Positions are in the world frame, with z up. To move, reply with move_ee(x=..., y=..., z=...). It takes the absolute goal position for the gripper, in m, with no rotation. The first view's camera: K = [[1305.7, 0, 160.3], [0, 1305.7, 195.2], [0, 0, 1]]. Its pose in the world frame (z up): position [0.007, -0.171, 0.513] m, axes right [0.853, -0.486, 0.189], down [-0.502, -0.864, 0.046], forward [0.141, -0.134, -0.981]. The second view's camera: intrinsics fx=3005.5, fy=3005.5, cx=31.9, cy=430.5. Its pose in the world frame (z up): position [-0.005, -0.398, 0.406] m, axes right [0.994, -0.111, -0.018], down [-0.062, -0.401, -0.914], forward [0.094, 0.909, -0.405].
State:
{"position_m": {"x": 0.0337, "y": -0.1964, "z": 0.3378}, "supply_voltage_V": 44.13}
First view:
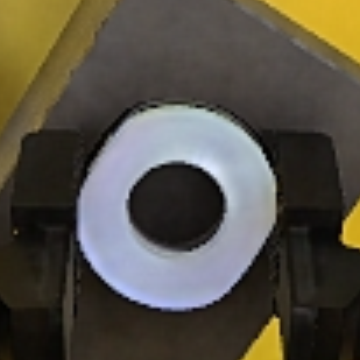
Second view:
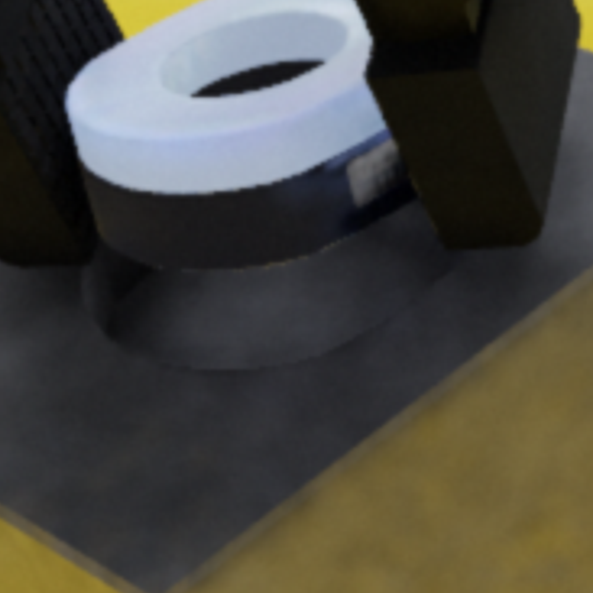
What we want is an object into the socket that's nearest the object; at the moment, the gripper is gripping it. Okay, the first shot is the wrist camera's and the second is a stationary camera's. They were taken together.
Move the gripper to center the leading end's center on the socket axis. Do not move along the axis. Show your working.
Now at {"x": 0.0337, "y": -0.1964, "z": 0.3378}
Move by {"x": -0.0009, "y": -0.0018, "z": -0.0006}
x: 0.0337 - 0.0009 = 0.0328
y: -0.1964 - 0.0018 = -0.1982
z: 0.3378 - 0.0006 = 0.3372
So: move_ee(x=0.0328, y=-0.1982, z=0.3372)
